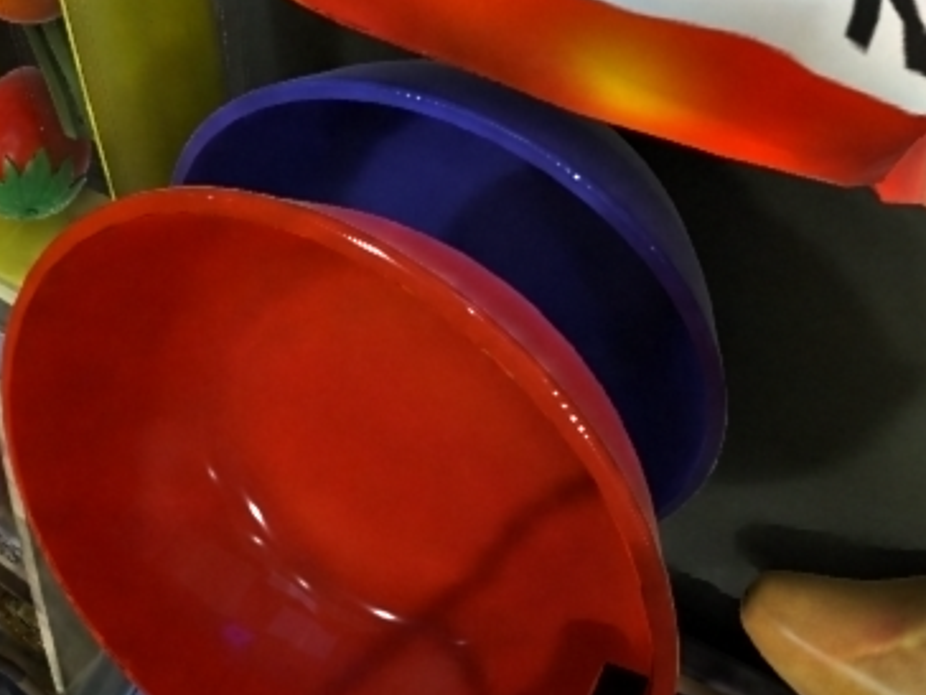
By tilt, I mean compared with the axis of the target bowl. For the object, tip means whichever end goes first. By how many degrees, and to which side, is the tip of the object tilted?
9° to the right
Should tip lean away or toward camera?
toward
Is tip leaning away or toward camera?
away
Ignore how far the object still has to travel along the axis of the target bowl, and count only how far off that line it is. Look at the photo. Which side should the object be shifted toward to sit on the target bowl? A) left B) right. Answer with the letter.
A
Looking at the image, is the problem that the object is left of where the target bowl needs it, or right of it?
It's right of it.
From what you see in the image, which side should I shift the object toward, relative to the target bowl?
The left
